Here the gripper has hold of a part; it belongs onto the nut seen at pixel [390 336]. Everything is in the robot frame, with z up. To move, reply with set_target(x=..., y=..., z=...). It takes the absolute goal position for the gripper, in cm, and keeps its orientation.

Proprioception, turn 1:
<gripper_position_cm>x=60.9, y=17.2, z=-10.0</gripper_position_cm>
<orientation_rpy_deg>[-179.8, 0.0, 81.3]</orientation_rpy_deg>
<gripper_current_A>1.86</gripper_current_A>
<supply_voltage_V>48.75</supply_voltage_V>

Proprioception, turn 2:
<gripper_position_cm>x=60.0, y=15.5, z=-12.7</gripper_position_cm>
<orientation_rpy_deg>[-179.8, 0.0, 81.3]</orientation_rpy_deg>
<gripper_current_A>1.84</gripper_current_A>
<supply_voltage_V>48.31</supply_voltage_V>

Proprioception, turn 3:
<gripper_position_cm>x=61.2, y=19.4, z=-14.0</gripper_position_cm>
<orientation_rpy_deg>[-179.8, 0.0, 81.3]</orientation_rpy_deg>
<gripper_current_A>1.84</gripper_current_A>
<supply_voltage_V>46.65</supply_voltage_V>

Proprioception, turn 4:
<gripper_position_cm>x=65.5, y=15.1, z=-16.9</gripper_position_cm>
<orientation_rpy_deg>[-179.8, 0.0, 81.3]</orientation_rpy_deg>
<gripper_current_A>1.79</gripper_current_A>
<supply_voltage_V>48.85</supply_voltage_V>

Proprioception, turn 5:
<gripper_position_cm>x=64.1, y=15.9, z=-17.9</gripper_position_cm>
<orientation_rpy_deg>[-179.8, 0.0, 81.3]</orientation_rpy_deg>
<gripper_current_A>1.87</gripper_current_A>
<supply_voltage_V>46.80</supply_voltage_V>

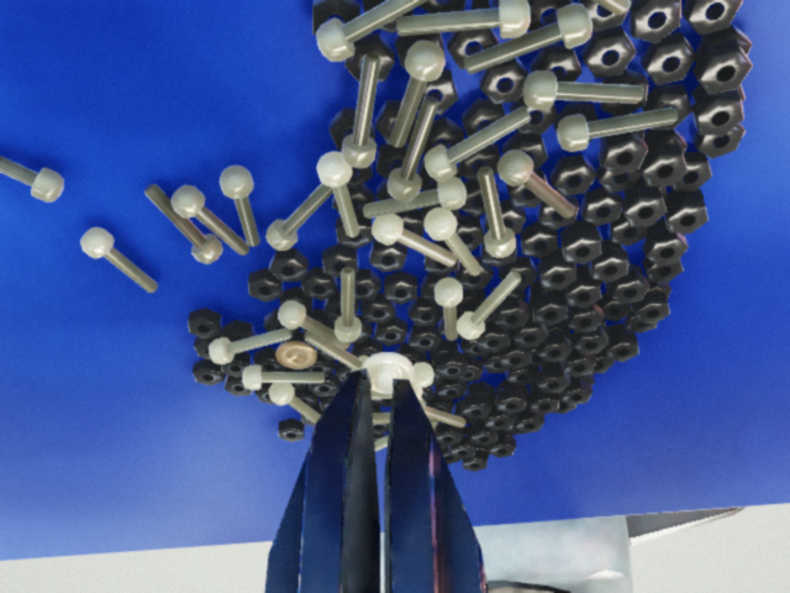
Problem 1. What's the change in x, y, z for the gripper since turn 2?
x=4.1, y=0.4, z=-5.2
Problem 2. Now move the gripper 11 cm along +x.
set_target(x=75.1, y=15.9, z=-17.9)
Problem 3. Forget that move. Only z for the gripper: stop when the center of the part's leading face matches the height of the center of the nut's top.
set_target(x=64.1, y=15.9, z=-19.3)
